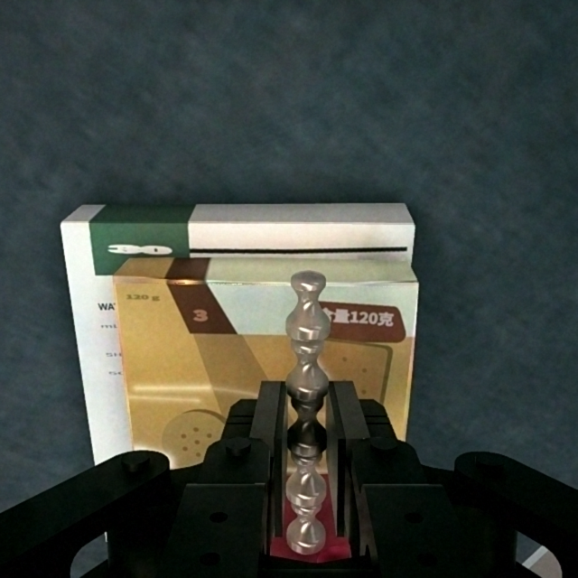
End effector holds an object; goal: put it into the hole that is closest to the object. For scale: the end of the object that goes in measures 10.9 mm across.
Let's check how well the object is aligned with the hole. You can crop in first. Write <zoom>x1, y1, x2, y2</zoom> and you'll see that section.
<zoom>220, 388, 410, 578</zoom>
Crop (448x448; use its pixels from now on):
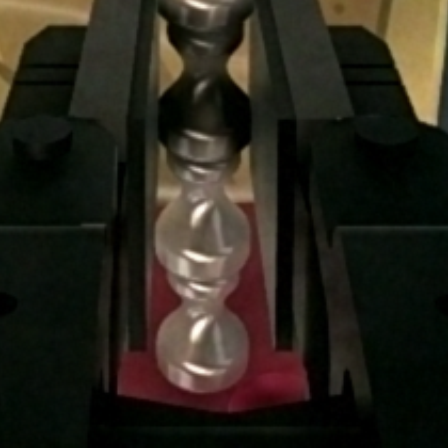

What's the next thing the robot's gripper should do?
Tilt the object's rear end 3° nearer to the camera, pivoting on its leading end. Shift the object 9.4 mm to the right and 4.1 mm nearer to the camera. Then push it straight in.

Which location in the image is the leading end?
[202, 362]

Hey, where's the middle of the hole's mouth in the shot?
[281, 414]

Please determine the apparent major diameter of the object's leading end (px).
91 px

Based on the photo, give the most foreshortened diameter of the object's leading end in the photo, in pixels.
67 px

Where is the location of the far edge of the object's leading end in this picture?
[204, 329]

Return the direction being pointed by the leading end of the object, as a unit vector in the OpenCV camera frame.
[0.00, 0.94, 0.35]

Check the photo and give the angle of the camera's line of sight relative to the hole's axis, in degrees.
43°

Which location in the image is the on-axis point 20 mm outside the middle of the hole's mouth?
[286, 280]

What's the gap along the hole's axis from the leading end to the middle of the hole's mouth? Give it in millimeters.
3.0 mm

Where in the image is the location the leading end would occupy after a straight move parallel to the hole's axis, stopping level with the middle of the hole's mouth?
[202, 381]
